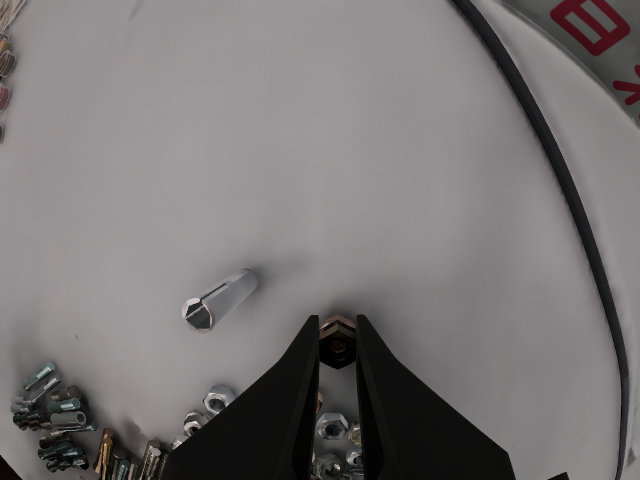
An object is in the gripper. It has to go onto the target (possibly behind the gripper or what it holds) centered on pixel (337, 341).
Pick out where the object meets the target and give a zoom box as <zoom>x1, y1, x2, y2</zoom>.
<zoom>280, 300, 380, 400</zoom>
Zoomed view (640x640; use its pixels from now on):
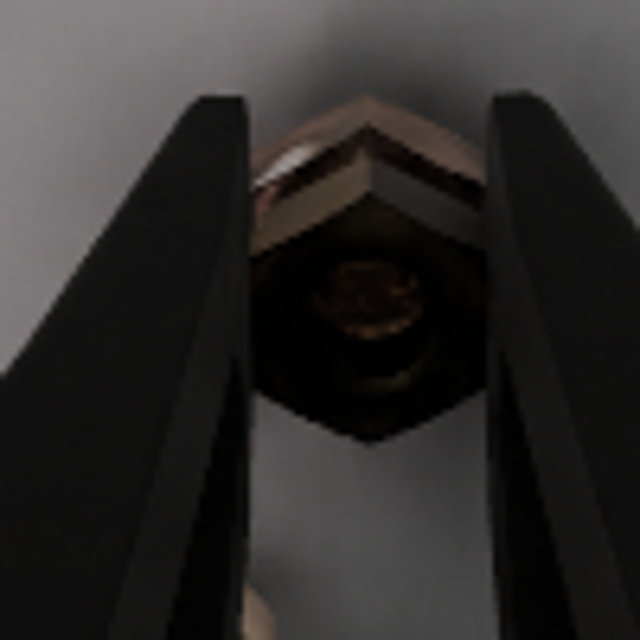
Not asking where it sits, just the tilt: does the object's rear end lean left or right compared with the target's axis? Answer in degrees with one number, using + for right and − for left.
0
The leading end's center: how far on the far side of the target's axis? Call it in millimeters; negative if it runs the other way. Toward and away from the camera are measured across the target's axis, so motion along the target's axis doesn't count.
0.4
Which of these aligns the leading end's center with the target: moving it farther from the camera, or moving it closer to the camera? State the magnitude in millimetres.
closer, 0.4 mm
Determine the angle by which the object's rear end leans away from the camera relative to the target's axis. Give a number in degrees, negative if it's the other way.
0
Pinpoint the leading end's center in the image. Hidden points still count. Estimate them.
(369, 278)
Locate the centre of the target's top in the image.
(369, 263)
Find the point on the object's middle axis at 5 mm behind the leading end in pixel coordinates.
(369, 312)
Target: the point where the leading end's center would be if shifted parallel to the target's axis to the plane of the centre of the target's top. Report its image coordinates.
(368, 269)
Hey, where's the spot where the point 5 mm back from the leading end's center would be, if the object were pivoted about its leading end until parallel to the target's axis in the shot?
(369, 312)
